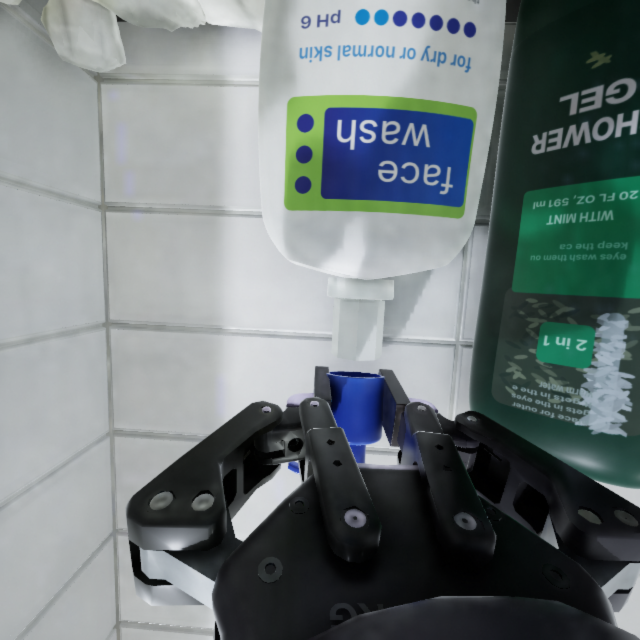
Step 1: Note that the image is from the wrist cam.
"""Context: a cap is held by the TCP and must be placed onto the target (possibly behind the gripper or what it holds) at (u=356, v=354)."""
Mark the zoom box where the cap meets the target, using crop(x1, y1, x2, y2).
crop(290, 310, 440, 460)
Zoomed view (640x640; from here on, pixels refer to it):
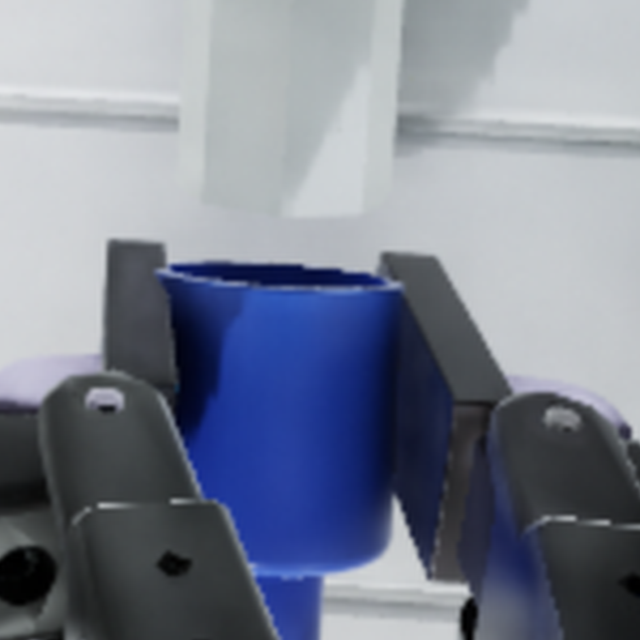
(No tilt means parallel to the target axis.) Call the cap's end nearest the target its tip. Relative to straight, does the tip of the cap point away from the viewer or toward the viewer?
away
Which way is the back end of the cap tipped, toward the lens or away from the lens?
Toward the lens
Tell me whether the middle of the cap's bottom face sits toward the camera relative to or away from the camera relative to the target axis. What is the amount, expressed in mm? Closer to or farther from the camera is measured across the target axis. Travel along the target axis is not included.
Unclear from this view: probably between 6.0 mm toward and 4.0 mm away. I'd look again from closer, or from another side.
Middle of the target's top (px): (282, 191)
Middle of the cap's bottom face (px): (277, 274)
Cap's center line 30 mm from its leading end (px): (265, 529)
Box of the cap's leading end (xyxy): [152, 260, 404, 290]
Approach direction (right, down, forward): [0.04, -0.99, -0.12]
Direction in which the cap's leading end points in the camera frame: [0.05, -1.00, 0.06]
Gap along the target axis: 10.1 mm
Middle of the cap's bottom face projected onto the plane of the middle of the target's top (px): (282, 191)
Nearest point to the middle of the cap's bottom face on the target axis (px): (277, 274)
